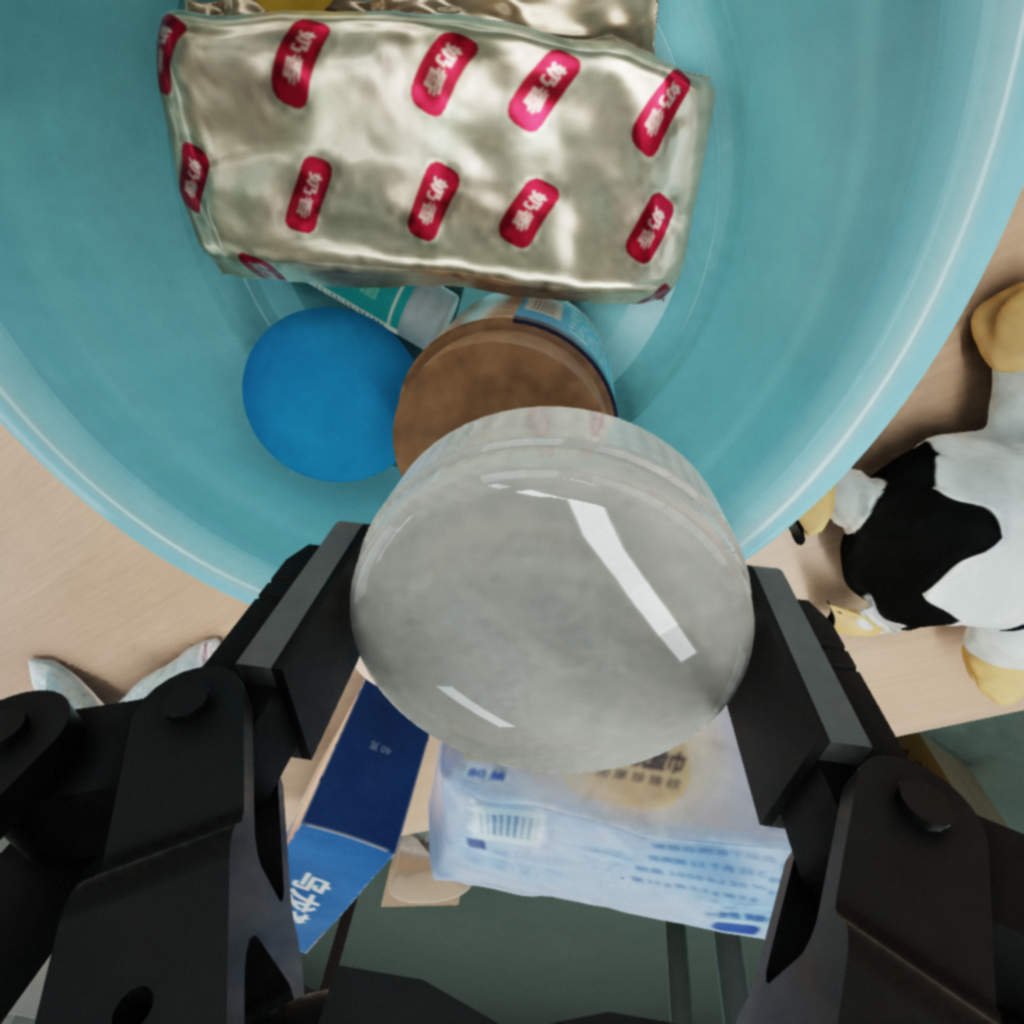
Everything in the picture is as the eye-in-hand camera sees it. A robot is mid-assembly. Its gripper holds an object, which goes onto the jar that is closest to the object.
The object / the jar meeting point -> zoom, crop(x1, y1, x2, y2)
crop(190, 160, 810, 780)
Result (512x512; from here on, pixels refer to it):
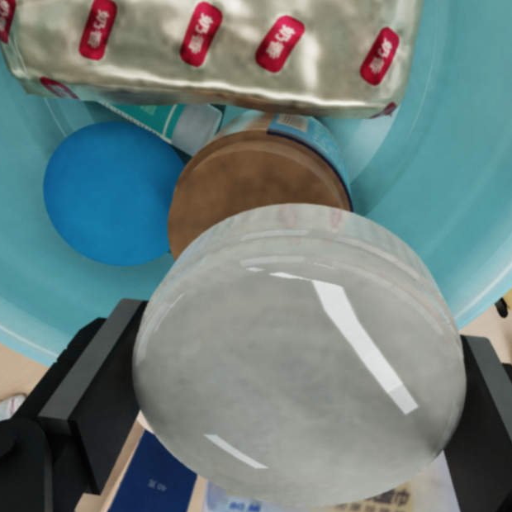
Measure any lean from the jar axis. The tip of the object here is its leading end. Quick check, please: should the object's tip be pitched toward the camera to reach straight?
Yes
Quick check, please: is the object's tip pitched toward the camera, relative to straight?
No
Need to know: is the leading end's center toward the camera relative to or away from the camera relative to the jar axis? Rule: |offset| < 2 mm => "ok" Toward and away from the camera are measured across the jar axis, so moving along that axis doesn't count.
ok
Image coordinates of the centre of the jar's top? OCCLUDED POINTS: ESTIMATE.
(255, 242)
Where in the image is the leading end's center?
(296, 338)
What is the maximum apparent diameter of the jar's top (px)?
182
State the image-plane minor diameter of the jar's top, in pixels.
162
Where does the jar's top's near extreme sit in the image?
(270, 151)
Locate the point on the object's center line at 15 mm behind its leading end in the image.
(293, 379)
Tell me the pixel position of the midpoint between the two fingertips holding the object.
(295, 344)
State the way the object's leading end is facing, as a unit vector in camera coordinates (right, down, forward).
[0.12, -0.50, 0.86]
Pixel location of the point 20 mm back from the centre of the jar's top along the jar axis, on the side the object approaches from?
(245, 271)
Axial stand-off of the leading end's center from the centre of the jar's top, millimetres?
46 mm
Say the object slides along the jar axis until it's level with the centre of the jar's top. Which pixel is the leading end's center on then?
(304, 253)
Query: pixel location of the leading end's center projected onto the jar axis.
(228, 323)
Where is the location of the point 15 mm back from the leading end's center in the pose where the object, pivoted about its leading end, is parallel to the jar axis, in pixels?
(292, 381)
